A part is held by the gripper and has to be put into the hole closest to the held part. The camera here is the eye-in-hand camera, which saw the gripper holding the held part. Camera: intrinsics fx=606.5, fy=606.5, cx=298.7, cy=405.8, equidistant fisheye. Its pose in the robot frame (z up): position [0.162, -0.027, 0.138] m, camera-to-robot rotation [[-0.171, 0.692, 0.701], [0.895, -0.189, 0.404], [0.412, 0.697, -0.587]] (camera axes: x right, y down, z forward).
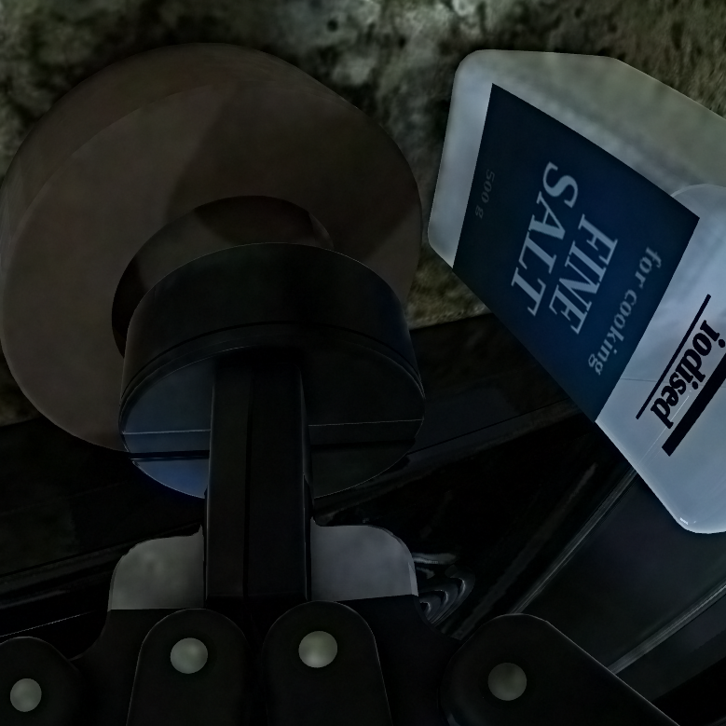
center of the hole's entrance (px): [230, 303]
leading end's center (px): [267, 346]
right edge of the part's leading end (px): [404, 311]
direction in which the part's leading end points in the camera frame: [-0.09, -0.83, 0.55]
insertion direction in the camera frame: [-0.41, -0.70, 0.59]
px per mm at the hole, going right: 4.3
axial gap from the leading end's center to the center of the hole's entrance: 24.2 mm
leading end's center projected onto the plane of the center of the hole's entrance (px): [226, 278]
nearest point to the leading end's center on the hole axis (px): [269, 372]
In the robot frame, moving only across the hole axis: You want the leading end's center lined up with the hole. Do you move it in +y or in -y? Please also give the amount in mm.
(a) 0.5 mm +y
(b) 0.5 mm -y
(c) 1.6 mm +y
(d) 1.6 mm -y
c
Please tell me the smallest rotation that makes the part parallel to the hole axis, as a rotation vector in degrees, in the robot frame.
[-17, -10, 0]
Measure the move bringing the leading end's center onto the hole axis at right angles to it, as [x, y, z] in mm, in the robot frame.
[7.3, 1.6, 0.0]
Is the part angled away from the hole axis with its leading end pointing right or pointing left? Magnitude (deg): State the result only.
20 degrees right
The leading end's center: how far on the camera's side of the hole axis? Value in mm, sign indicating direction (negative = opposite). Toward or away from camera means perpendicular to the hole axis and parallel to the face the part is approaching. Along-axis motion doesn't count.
7.1
